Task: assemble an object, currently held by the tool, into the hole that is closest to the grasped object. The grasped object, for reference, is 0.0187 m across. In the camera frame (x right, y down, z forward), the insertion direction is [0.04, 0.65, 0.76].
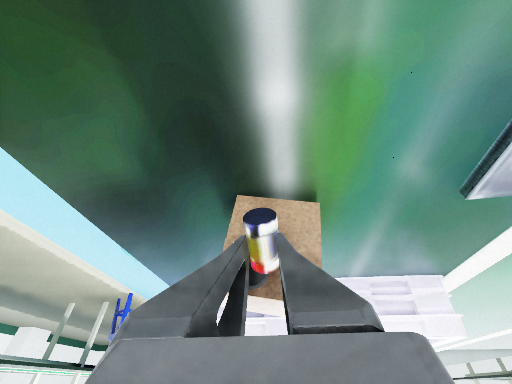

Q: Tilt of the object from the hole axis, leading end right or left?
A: Right
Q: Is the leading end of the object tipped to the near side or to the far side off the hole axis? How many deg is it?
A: Near side, 24°
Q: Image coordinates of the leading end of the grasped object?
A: [266, 262]
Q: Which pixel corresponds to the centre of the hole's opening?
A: [251, 270]
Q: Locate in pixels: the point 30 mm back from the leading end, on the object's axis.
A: [260, 221]
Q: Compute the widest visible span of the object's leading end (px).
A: 31 px
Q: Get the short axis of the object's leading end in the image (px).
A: 22 px
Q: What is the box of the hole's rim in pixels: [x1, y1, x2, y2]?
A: [235, 255, 266, 286]
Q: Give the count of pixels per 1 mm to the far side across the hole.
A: 1.5
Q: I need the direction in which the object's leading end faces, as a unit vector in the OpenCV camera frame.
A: [0.13, 0.90, 0.43]
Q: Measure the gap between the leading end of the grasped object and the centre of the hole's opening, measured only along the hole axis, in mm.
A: 7.9 mm
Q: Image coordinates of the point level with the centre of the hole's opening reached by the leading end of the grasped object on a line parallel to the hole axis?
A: [266, 268]
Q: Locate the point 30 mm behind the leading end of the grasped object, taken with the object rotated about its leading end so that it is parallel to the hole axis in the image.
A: [266, 238]
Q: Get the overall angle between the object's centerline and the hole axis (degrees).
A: 24°
